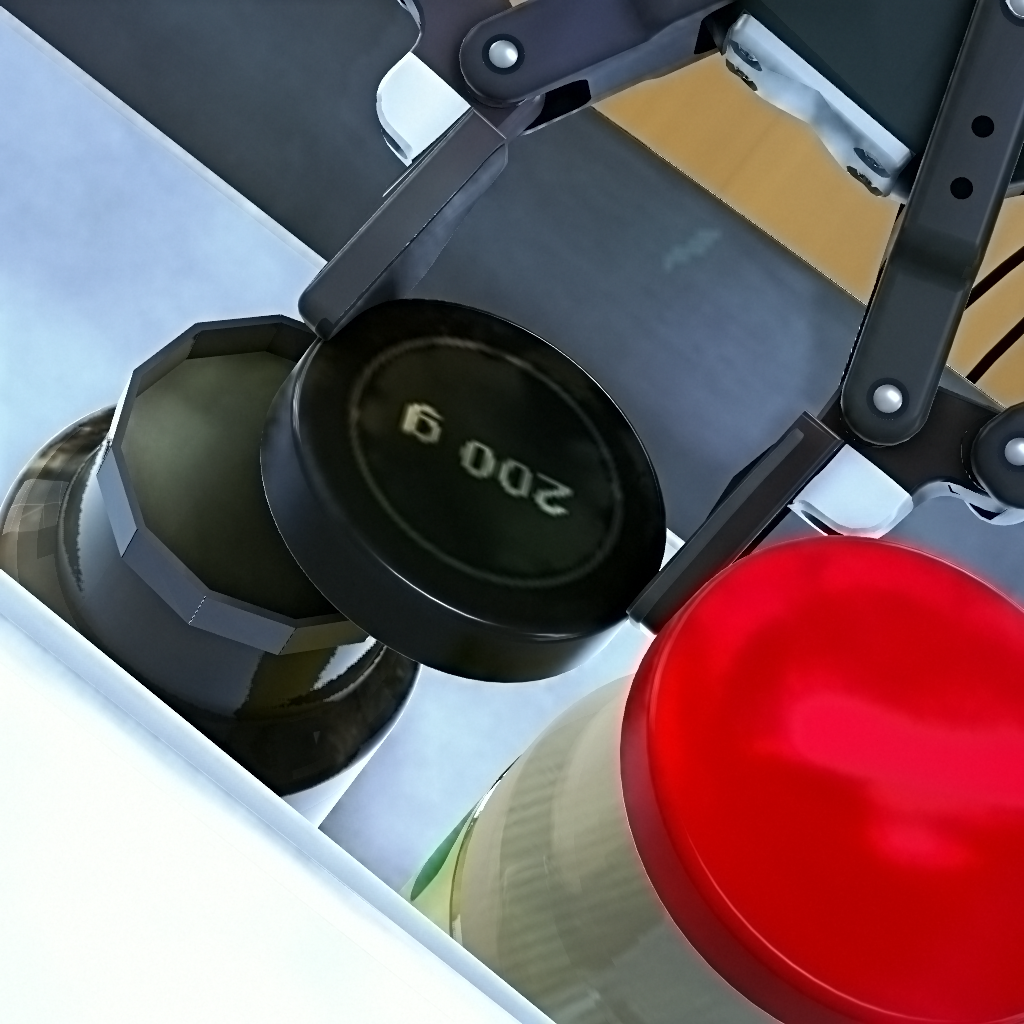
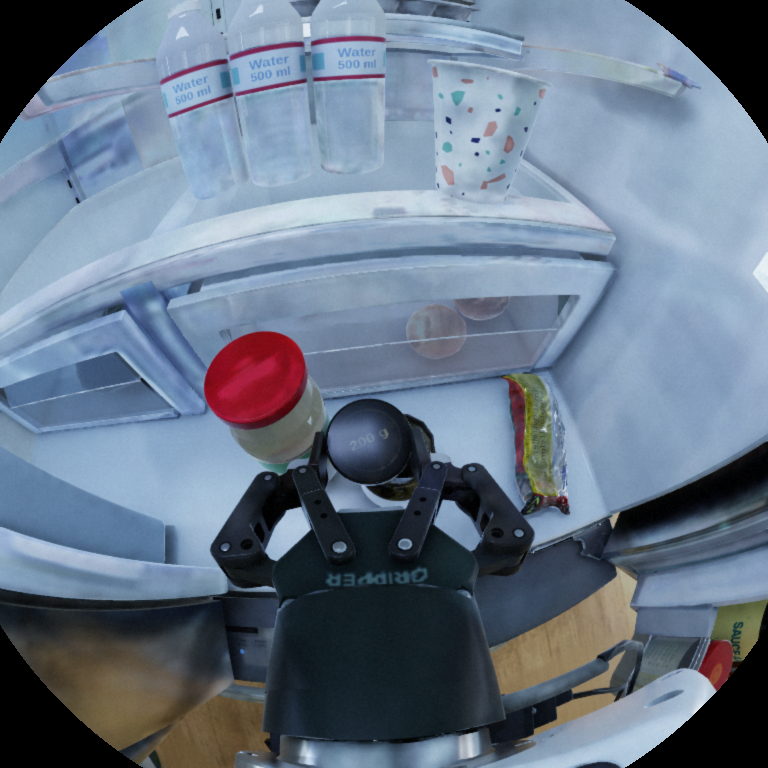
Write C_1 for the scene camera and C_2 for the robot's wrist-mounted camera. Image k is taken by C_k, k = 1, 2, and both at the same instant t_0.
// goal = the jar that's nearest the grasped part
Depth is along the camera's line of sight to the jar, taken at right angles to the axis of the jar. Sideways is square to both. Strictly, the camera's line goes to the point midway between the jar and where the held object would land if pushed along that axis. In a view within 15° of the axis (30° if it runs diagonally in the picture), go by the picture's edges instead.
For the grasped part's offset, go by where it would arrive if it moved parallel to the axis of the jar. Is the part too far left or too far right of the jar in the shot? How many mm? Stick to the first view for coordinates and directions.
Right, 23 mm
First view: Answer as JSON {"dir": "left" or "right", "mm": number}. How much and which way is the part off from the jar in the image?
{"dir": "right", "mm": 23}
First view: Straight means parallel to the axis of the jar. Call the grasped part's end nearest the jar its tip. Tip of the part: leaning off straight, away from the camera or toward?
Toward
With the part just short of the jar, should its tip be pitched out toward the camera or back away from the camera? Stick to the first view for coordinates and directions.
Back away from the camera
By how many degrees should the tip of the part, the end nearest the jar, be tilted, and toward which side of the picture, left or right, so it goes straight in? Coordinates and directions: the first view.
2° to the right
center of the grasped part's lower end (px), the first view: [450, 508]
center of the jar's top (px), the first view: [288, 467]
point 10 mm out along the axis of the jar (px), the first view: [308, 433]
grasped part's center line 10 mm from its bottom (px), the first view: [481, 467]
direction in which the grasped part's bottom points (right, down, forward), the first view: [-0.45, 0.56, 0.69]
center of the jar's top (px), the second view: [400, 444]
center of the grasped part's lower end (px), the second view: [369, 443]
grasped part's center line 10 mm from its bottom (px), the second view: [369, 440]
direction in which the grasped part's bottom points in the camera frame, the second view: [-0.02, 0.37, 0.93]
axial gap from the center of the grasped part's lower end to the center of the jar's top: 15 mm
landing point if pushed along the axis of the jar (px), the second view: [370, 450]
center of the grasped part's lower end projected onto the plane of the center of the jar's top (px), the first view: [415, 557]
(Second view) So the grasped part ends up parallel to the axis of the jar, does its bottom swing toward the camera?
yes
